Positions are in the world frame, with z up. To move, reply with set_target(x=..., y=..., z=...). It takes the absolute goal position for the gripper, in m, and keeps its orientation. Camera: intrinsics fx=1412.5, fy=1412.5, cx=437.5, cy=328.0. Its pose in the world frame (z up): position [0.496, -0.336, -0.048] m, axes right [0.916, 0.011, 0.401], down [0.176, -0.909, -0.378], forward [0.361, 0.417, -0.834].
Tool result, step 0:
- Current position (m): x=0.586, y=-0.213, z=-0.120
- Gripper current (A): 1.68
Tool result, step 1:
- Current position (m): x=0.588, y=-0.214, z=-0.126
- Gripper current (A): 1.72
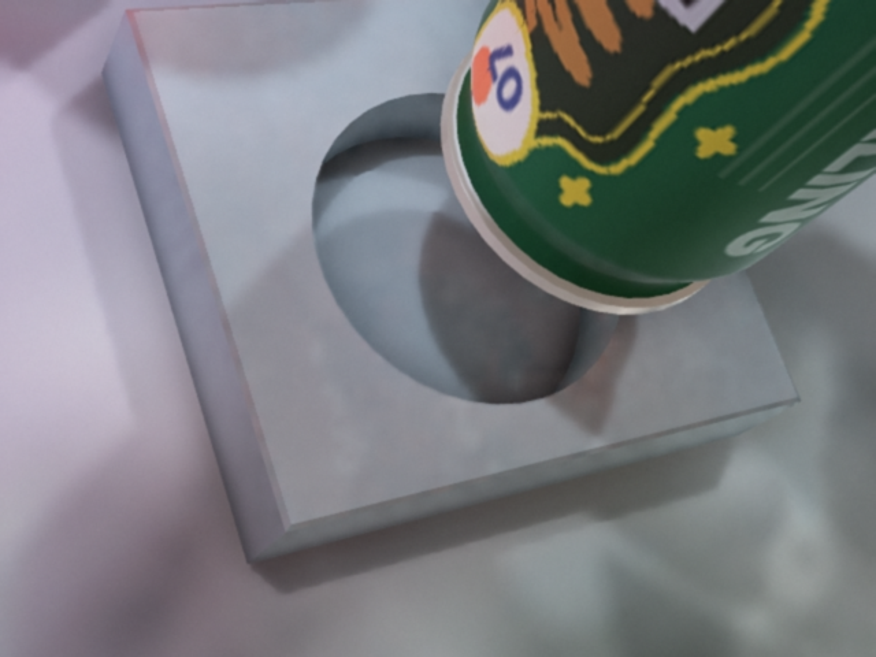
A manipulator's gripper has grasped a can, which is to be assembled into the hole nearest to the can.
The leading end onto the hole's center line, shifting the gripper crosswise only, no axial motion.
set_target(x=0.576, y=-0.221, z=-0.126)

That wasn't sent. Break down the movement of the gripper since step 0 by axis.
x=0.002, y=-0.001, z=-0.006

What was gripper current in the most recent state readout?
1.72 A
